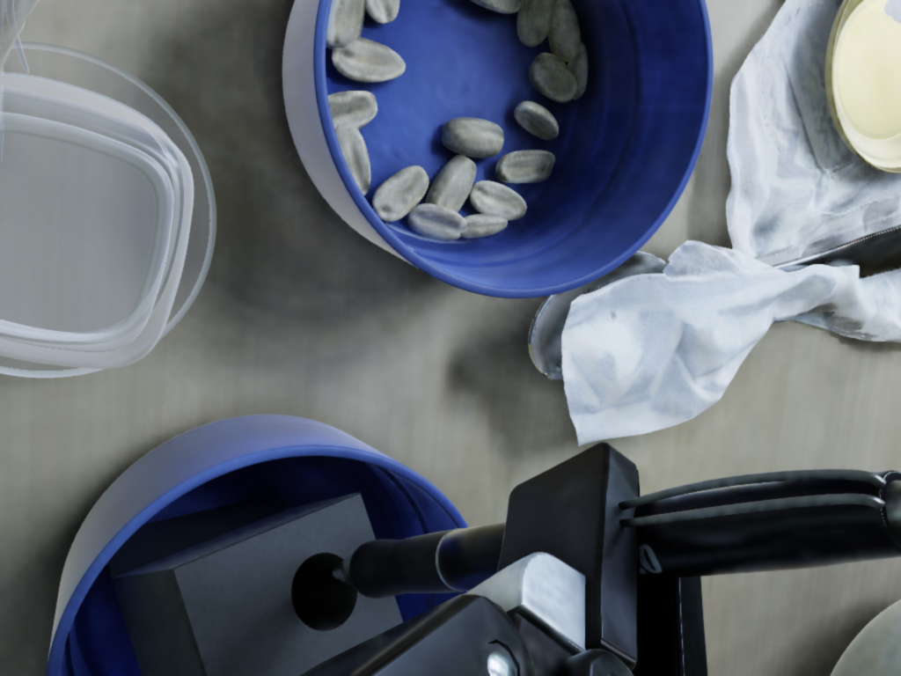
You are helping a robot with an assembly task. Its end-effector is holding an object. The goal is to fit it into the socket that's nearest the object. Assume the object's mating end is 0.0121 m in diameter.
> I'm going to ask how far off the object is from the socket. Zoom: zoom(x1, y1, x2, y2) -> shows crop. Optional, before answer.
zoom(220, 436, 460, 676)
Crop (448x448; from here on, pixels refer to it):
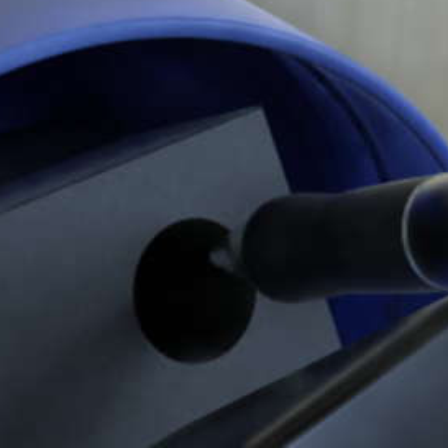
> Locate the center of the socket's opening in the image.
[196, 290]
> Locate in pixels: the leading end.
[218, 256]
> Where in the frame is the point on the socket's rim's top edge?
[192, 218]
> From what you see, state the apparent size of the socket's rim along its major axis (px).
146 px
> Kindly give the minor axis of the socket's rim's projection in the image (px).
123 px
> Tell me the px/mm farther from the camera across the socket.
7.2
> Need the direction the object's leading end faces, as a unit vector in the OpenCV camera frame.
[-0.59, 0.25, 0.76]
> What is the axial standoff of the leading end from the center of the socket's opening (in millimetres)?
2.3 mm
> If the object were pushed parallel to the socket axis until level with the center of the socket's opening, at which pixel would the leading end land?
[209, 257]
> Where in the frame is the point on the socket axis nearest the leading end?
[205, 289]
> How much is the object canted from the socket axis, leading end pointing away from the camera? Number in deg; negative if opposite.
1.1
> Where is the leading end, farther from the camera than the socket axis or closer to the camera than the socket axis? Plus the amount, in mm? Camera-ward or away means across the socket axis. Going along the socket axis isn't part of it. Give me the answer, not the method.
farther, 2.0 mm
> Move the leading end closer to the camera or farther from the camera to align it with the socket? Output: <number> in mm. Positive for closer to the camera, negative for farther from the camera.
2.0
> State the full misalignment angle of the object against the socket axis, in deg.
1.1°
